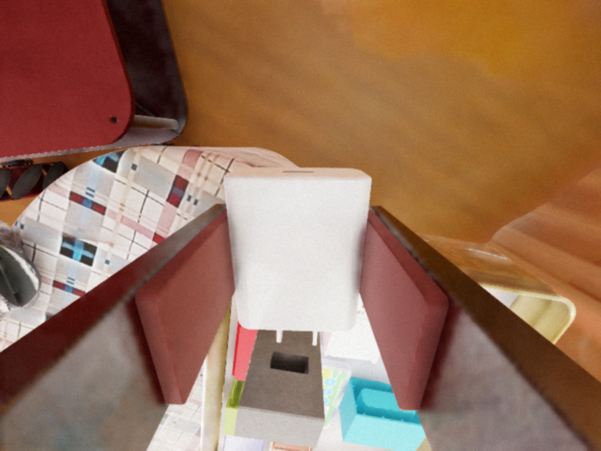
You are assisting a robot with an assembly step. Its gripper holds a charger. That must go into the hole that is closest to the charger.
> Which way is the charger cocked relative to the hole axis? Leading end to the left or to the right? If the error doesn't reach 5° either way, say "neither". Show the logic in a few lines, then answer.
Leading end at (297, 341)
50 mm back along its center line: (297, 208)
If it were straight, that would be at (328, 212)
The difference has a component of 31.0 px to the left
At about 3.44 px/mm, that's 31.0 / 3.44 = 9.0 mm
Its back end leans asin(9.0 / 50) = 10° that way, so its leading end points to the right
So: Right

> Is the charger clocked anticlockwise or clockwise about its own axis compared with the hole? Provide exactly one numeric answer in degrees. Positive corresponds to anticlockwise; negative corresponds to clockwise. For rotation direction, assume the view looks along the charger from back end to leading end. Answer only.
-3

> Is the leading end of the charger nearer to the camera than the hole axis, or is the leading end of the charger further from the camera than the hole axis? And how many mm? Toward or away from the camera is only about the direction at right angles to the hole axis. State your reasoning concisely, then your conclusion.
Leading end at (297, 341), hole at (289, 362)
Gap along the axis ≈ 16.7 mm
Pushed straight in, it lands at (289, 373)
Its miss has a component of 10.4 px nearer to the camera
Scale that way ≈ 2.28 px/mm
Offset = 10.4 / 2.28 = 4.6 mm
So: 4.6 mm nearer

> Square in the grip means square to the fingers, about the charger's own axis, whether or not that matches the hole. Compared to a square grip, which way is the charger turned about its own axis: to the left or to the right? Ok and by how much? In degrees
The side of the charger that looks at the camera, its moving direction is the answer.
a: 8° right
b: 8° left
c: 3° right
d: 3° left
d

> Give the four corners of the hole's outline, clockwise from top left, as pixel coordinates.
(272, 351), (308, 357), (308, 374), (269, 368)

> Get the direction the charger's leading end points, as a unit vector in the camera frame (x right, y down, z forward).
[-0.01, 0.94, 0.35]

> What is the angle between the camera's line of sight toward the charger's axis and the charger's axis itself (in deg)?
44
